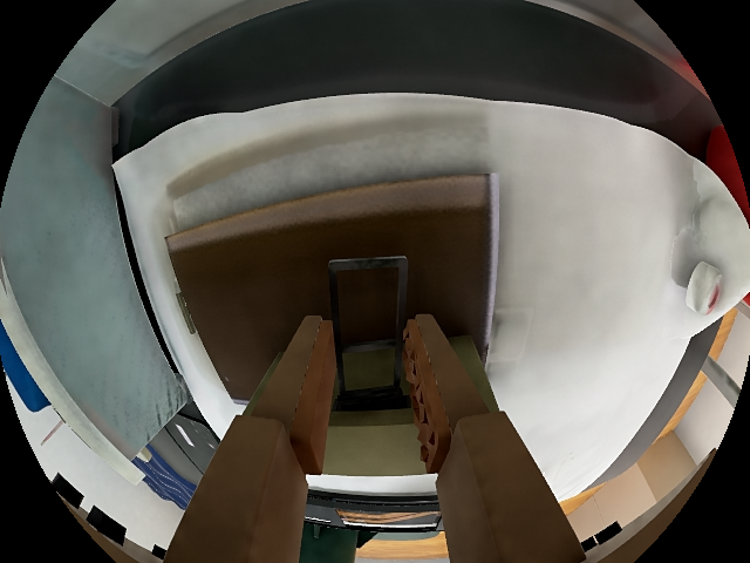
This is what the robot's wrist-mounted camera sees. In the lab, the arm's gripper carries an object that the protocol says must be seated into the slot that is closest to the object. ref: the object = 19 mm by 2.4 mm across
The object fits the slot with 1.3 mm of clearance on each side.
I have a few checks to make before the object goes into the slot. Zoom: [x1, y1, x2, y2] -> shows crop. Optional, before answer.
[250, 180, 510, 440]
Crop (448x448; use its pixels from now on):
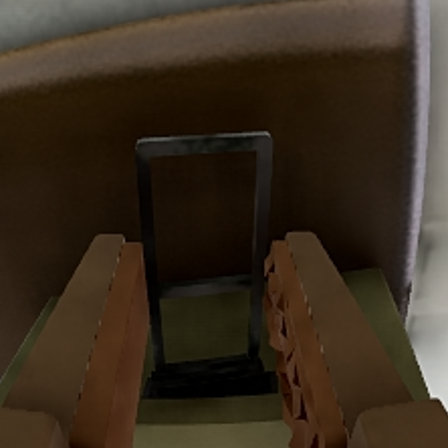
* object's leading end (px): (207, 377)
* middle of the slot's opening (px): (209, 386)
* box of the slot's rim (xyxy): [147, 372, 271, 398]
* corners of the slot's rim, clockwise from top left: (152, 378), (270, 372), (271, 393), (147, 398)
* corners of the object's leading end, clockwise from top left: (151, 378), (259, 365), (263, 374), (152, 389)
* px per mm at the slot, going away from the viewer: 4.0
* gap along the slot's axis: 2.4 mm
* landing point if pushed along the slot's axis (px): (210, 386)

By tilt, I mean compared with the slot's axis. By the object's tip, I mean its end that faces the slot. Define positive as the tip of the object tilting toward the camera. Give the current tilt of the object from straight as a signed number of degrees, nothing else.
-3

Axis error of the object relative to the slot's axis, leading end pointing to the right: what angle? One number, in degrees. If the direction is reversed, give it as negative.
-9

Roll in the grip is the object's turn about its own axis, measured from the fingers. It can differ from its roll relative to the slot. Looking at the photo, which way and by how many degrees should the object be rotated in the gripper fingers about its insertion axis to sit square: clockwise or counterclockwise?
clockwise, 9°

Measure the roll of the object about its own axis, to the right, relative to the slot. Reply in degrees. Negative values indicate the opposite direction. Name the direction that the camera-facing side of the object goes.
15
